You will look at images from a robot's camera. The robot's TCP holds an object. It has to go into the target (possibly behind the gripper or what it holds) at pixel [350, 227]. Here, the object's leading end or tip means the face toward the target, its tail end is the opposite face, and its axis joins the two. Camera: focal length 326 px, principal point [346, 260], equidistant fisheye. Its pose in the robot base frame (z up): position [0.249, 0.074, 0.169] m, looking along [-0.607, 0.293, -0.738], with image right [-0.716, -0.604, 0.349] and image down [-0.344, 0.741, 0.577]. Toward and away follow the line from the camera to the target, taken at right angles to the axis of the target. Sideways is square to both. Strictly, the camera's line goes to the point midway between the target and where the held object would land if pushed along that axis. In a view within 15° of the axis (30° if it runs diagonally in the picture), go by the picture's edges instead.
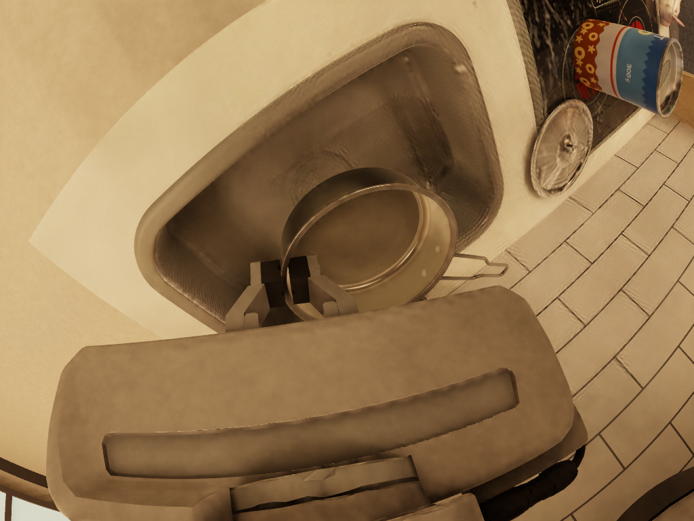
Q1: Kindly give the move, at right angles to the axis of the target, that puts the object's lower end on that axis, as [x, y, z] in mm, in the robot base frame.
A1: [-9.4, 3.7, 0.0]
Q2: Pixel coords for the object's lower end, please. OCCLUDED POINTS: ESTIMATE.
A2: [356, 234]
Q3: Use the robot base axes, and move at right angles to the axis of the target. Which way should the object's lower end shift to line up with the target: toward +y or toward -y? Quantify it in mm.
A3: +y, 4 mm
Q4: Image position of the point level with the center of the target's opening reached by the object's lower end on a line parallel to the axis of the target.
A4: [343, 216]
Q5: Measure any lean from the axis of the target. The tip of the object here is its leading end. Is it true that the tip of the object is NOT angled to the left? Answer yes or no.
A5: yes
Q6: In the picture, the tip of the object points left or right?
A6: right
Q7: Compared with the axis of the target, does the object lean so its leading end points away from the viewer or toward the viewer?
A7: Toward
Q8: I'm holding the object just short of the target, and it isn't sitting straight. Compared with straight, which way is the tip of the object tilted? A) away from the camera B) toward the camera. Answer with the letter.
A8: B
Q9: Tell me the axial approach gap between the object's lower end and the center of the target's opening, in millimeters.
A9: 22 mm
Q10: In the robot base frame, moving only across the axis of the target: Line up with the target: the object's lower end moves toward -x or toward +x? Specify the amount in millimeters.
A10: -x, 9 mm
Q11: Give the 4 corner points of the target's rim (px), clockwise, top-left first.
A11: [129, 256], [446, 25], [502, 213], [287, 365]
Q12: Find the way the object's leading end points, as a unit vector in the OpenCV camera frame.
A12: [-0.30, -0.65, 0.70]
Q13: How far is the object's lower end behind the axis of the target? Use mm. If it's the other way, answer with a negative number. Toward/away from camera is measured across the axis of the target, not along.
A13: -10
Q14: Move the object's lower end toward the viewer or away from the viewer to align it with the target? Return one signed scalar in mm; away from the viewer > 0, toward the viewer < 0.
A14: 10
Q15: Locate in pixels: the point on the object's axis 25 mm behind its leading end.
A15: [372, 263]
